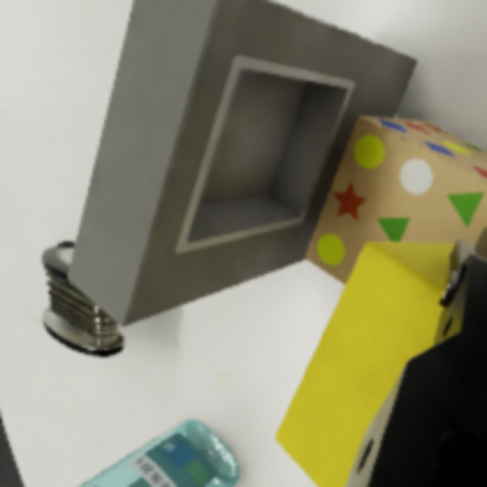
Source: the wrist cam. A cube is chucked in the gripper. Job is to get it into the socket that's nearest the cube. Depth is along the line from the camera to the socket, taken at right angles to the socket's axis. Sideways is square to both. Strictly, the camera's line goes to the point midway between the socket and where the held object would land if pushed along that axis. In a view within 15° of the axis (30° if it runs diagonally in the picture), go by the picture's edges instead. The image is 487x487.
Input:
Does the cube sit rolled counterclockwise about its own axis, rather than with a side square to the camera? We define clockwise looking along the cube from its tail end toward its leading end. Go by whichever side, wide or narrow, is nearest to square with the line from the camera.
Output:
Yes
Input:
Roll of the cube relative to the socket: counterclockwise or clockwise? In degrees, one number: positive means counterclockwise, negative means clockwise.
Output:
-7
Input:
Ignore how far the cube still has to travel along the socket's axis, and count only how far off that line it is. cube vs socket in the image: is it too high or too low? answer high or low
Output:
low
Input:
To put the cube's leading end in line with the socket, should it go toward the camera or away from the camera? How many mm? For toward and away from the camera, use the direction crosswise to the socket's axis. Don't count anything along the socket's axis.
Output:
Away, 3.0 mm
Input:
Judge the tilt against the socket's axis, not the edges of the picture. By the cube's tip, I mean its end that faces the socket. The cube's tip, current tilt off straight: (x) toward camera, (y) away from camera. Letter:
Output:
y
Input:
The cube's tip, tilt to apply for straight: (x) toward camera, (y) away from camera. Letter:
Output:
x
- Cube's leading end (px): (380, 326)
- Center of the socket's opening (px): (276, 157)
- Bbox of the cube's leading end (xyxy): [270, 238, 462, 439]
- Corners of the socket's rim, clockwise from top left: (240, 67), (348, 88), (300, 217), (185, 243)
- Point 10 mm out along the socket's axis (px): (300, 171)
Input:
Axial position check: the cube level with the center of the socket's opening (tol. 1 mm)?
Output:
No
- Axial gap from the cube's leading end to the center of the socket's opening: 56.1 mm
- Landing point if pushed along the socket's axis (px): (225, 220)
